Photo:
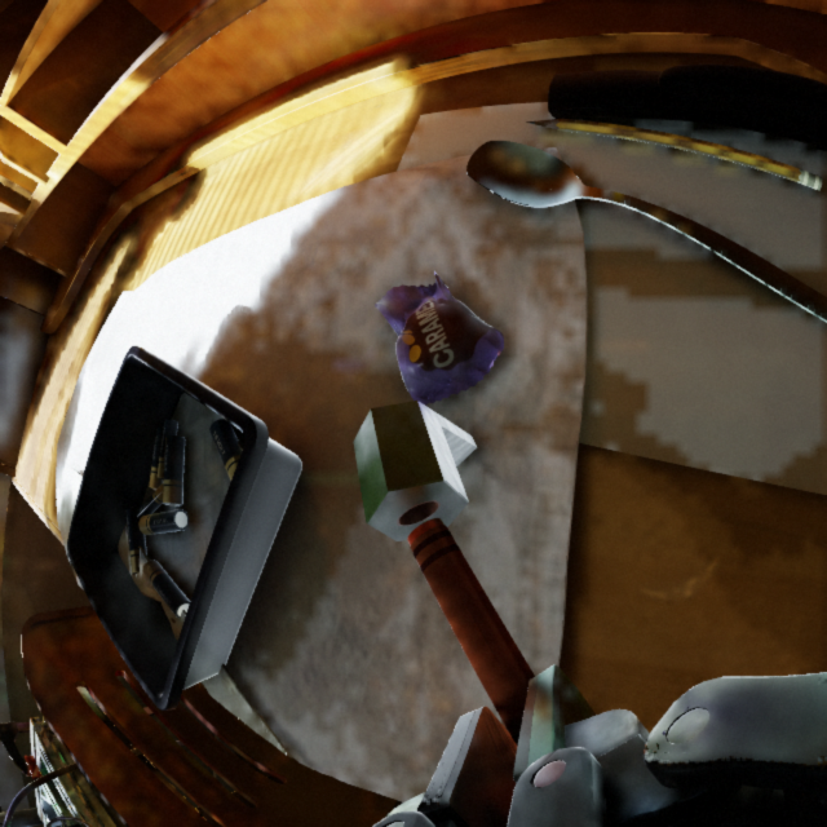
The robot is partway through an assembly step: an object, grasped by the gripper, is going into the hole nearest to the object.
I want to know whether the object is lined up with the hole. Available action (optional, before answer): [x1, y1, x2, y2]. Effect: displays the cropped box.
[350, 490, 550, 690]
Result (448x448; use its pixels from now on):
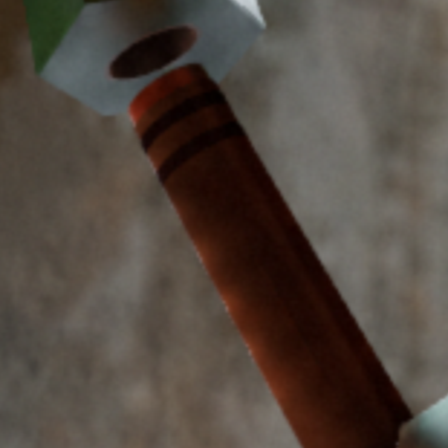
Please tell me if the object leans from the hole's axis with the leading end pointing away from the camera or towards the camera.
Towards
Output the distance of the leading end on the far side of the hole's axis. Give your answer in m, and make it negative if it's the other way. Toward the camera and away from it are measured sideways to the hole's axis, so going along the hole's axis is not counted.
0.0016
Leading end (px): [163, 87]
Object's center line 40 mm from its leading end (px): [315, 361]
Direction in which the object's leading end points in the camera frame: [-0.40, -0.63, 0.67]
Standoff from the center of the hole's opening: 0.0043 m
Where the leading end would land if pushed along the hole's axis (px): [156, 60]
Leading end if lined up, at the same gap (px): [159, 81]
